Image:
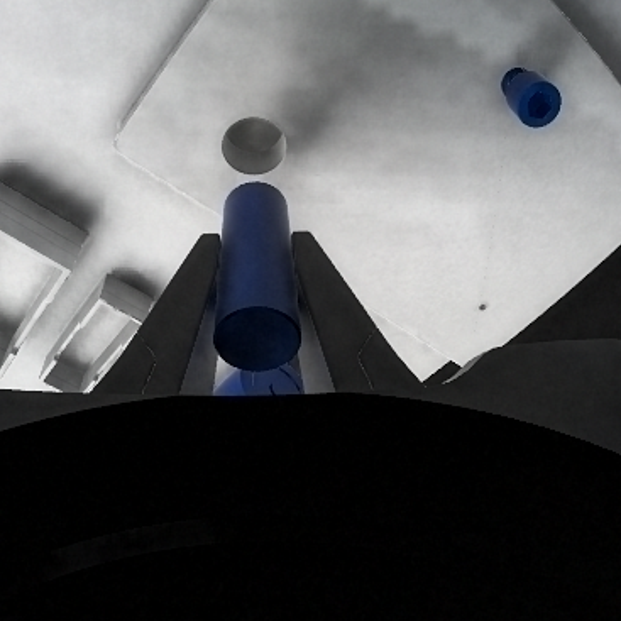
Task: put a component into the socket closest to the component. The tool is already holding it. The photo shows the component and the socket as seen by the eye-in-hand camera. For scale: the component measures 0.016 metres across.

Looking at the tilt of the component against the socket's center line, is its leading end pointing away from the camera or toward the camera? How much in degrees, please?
Away, 3°

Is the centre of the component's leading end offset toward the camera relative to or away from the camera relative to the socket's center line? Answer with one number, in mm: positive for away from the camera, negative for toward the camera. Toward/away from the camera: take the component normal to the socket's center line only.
9.8

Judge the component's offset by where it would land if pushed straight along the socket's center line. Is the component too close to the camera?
No.
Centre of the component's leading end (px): [255, 209]
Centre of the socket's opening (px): [254, 146]
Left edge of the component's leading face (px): [223, 209]
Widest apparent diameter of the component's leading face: 64 px
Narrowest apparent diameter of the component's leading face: 56 px
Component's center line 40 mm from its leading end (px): [256, 311]
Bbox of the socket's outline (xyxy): [222, 117, 285, 174]
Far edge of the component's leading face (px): [255, 236]
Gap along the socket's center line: 15.4 mm
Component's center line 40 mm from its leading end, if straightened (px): [255, 319]
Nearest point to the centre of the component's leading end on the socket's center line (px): [254, 174]
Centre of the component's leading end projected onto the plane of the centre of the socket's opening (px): [255, 179]
